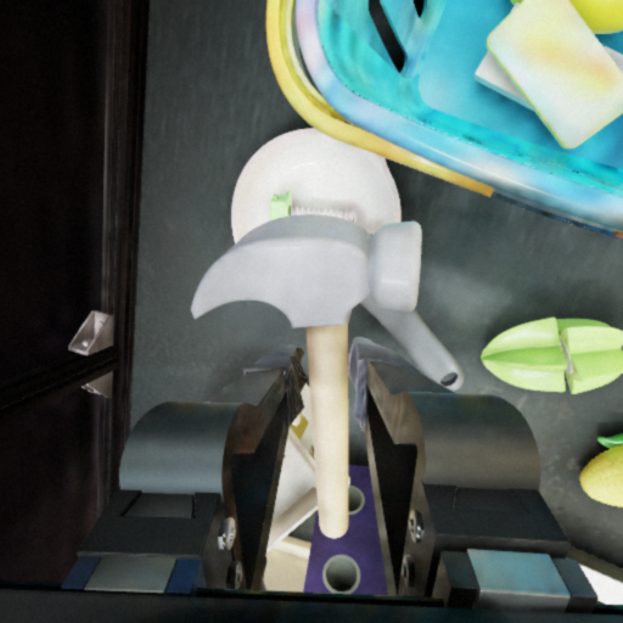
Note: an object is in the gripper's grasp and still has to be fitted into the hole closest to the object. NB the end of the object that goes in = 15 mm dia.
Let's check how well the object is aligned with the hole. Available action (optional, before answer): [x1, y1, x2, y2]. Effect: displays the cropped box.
[230, 373, 480, 623]
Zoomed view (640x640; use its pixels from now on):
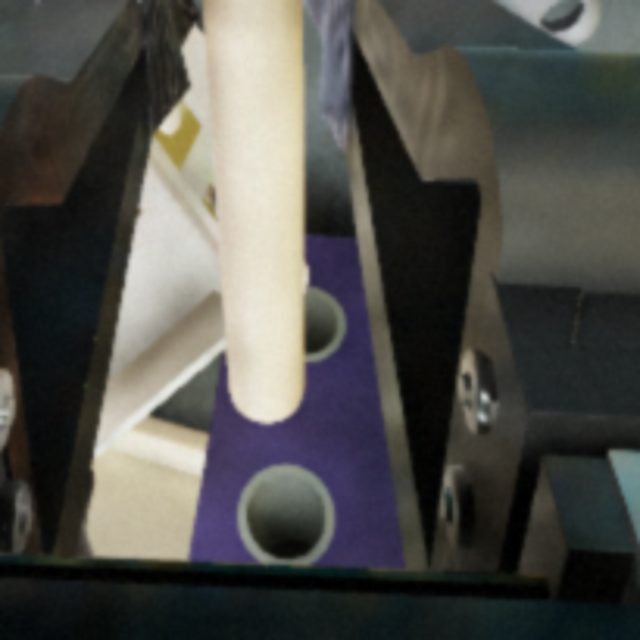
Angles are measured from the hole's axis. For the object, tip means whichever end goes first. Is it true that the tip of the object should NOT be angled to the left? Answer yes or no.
yes
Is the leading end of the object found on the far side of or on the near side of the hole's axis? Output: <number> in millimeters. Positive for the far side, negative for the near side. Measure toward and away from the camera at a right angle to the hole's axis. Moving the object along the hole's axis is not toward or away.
-8
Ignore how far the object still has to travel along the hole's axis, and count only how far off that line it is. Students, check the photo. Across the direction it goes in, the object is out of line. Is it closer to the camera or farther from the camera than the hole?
Closer
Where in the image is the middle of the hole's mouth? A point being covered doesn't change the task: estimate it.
(285, 515)
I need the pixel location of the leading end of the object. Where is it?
(266, 388)
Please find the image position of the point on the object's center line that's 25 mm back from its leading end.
(262, 308)
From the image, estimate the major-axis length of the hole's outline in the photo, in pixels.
86
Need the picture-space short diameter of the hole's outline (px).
78
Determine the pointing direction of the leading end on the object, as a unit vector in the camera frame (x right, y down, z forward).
[0.06, 0.86, 0.50]
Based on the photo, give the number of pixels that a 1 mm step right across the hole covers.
4.2
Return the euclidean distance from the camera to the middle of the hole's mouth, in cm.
28.2 cm
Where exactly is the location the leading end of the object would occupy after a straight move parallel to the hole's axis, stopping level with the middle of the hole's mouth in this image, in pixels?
(286, 553)
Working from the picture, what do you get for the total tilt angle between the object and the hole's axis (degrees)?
2
